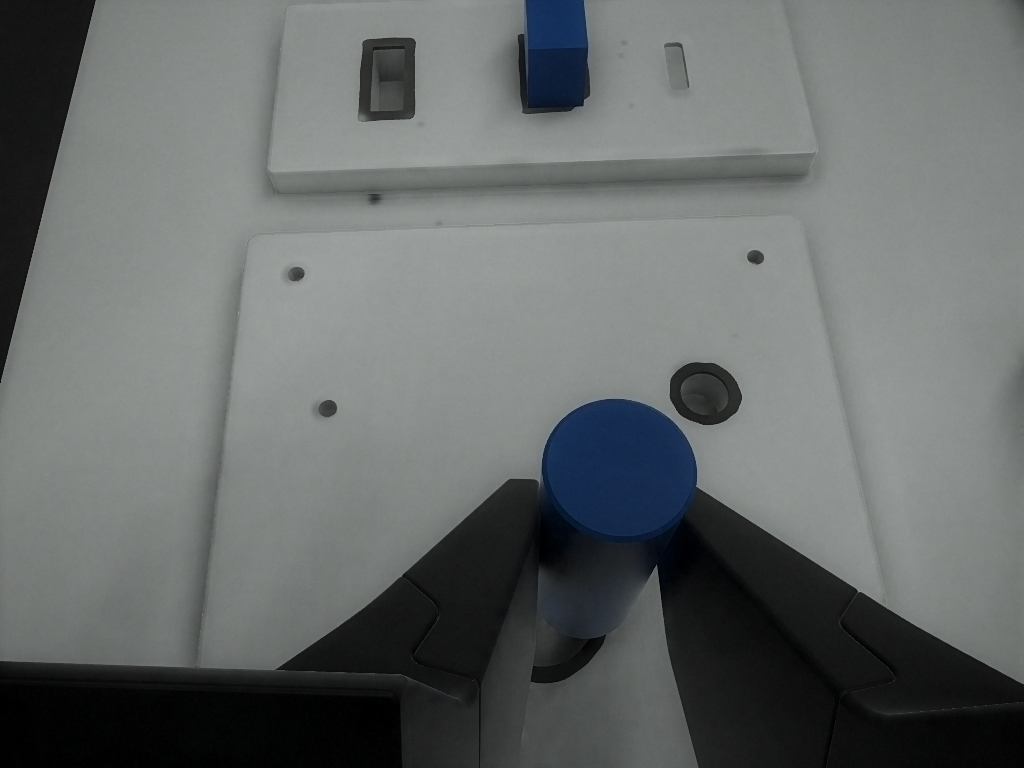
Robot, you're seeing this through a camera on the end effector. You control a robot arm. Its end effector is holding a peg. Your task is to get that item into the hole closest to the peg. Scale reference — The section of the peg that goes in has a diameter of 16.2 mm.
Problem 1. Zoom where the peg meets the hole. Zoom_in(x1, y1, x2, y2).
zoom_in(410, 408, 770, 768)
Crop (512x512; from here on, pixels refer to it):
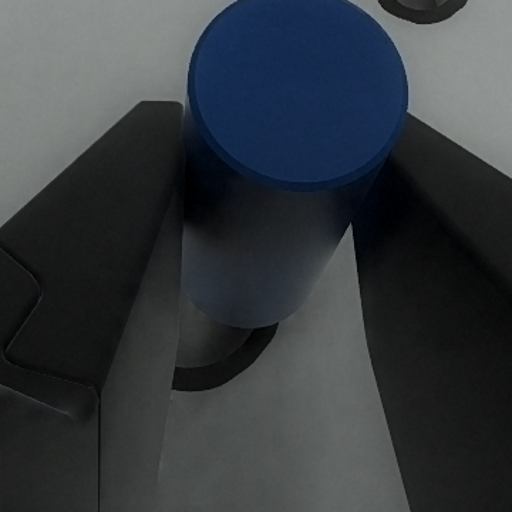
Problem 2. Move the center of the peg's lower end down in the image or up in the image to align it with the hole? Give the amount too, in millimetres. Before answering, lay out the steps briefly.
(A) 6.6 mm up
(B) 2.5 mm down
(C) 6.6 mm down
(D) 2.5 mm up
Bottom at (246, 253), hole at (187, 289)
Gap along the axis ≈ 7.5 mm
Pushed straight in, it lands at (242, 267)
Its miss has a component of 21.8 px up in the image
Scale that way ≈ 8.85 px/mm
Offset = 21.8 / 8.85 = 2.5 mm
Answer: B
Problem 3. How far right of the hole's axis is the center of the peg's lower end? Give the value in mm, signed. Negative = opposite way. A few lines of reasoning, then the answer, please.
Bottom at (246, 253), hole at (187, 289)
Gap along the axis ≈ 7.5 mm
Pushed straight in, it lands at (242, 267)
Its miss has a component of 55.1 px right
Scale that way ≈ 8.74 px/mm
Offset = 55.1 / 8.74 = 6.3 mm
Answer: 6.3
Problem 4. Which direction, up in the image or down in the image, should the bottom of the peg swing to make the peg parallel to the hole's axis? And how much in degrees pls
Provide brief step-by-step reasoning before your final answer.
Bottom at (246, 253)
30 mm back along its center line: (271, 166)
If it were straight, that would be at (267, 177)
The difference has a component of 11.2 px up in the image
At about 11.2 px/mm, that's 11.2 / 11.2 = 1.0 mm
Its top leans asin(1.0 / 30) = 2° that way, so its bottom points down in the image
Answer: up, 2 deg
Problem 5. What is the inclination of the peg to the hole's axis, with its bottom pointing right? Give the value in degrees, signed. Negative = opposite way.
-1
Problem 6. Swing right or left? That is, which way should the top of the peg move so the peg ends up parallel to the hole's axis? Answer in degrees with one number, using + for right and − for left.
-1
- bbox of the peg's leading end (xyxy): [172, 181, 320, 328]
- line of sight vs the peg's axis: 15 deg
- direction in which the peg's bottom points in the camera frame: [0.00, 0.46, 0.89]
